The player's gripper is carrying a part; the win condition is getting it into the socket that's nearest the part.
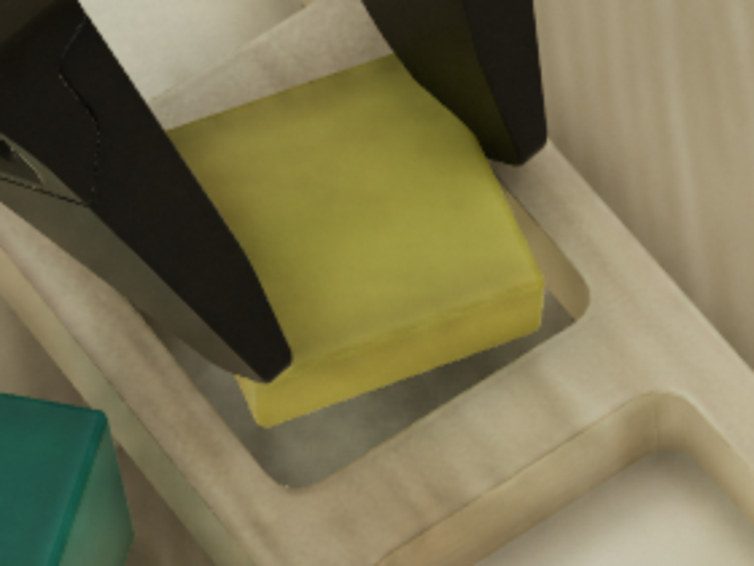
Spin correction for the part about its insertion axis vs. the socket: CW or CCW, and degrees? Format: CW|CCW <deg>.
CCW 12
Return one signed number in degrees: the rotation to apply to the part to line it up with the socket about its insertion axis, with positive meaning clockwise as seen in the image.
-12
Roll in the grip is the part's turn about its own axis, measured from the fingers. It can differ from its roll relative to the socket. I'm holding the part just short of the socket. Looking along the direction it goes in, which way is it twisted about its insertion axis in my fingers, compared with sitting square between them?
Clockwise
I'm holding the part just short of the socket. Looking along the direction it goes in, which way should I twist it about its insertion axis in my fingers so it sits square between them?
Counterclockwise
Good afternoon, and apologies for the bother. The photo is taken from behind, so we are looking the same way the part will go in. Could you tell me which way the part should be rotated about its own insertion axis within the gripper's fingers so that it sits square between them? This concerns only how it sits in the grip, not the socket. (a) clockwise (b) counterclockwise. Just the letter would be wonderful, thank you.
b
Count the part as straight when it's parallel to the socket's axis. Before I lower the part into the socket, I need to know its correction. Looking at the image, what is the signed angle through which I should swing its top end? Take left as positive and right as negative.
6°
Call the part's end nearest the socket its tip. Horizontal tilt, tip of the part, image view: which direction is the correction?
Right
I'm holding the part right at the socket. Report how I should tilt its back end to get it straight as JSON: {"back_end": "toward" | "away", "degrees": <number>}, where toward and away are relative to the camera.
{"back_end": "away", "degrees": 6}
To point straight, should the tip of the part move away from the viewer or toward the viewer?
toward
